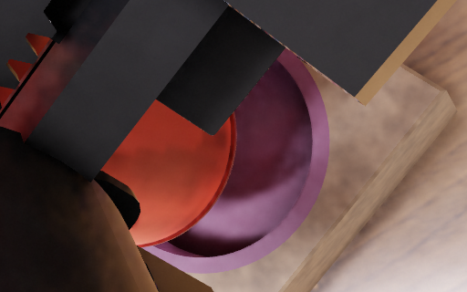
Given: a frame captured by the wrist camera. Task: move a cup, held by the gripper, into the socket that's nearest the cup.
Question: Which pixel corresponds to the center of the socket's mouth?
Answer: [196, 143]
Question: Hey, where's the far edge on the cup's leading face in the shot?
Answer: [39, 108]
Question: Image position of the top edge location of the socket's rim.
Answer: [230, 35]
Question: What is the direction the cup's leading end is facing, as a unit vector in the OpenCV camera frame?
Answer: [0.50, 0.10, 0.86]
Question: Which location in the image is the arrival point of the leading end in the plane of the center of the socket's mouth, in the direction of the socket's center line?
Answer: [157, 145]
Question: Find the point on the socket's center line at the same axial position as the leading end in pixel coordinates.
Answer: [169, 134]
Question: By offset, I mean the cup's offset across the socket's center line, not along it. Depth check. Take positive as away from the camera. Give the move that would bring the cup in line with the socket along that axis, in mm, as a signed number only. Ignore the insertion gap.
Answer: -14.0
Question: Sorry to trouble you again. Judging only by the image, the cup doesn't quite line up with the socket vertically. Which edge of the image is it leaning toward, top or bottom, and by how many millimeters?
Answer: Bottom, 4.8 mm
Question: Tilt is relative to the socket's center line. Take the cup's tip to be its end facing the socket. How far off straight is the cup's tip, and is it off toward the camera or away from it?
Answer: 3.2°, away from the camera
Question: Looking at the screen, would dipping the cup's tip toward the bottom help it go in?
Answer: Yes
